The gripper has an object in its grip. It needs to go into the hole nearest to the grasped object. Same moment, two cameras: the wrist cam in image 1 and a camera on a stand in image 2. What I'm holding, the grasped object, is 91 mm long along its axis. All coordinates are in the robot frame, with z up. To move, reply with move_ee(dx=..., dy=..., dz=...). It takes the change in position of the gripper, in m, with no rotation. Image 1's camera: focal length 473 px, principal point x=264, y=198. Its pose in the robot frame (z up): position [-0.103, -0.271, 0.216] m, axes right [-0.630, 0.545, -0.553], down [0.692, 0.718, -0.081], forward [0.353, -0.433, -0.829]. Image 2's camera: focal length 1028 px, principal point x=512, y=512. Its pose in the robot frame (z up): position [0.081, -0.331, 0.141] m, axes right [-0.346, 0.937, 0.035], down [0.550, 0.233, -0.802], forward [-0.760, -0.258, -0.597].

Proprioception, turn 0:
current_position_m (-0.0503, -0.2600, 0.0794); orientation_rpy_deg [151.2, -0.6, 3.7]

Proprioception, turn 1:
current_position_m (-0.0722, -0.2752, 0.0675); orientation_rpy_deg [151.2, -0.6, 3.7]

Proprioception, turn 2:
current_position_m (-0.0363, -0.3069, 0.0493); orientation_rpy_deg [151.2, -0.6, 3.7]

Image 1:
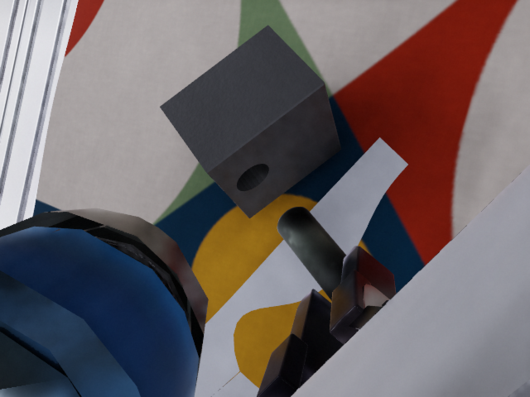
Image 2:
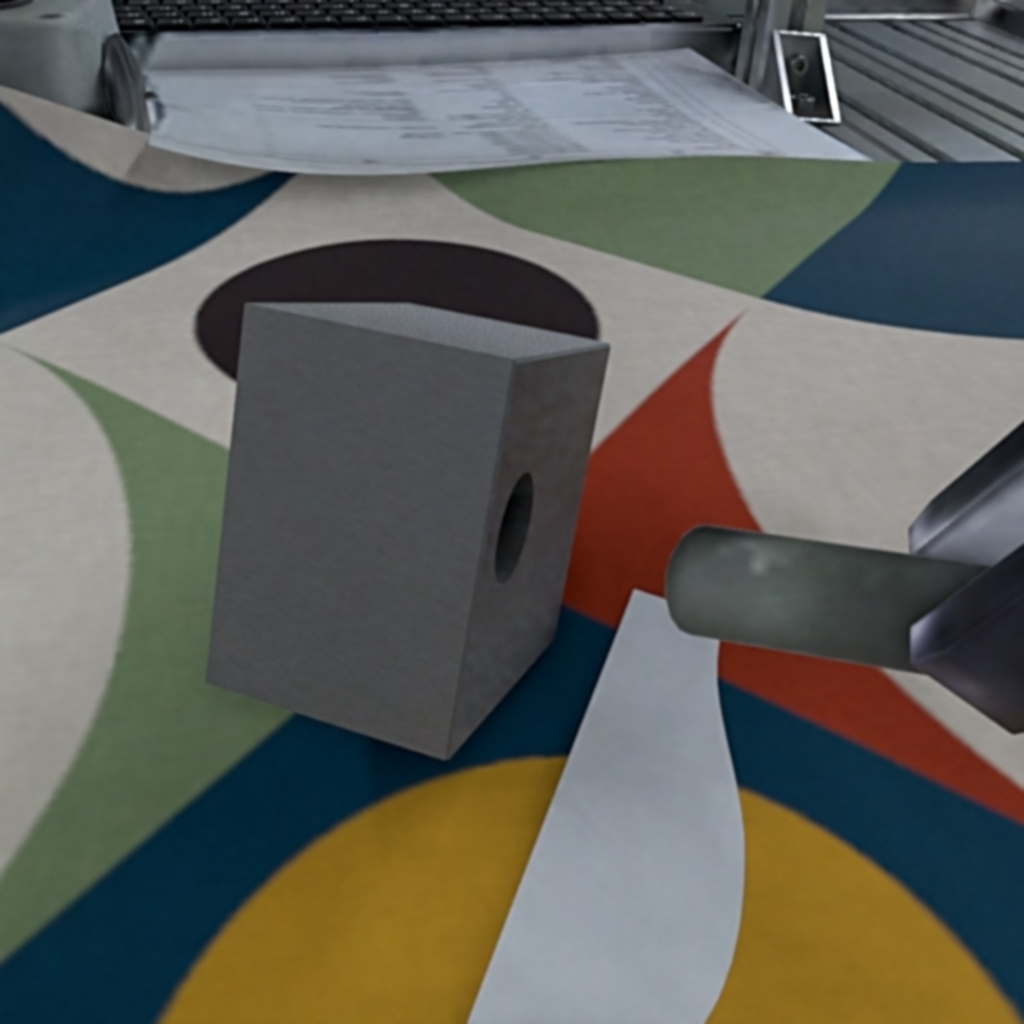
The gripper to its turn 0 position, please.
move_ee(dx=-0.0140, dy=0.0469, dz=0.0301)
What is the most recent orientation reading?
[151.2, -0.6, 3.7]
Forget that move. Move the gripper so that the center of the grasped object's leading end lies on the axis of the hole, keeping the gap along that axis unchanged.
move_ee(dx=0.0013, dy=0.0000, dz=0.0025)
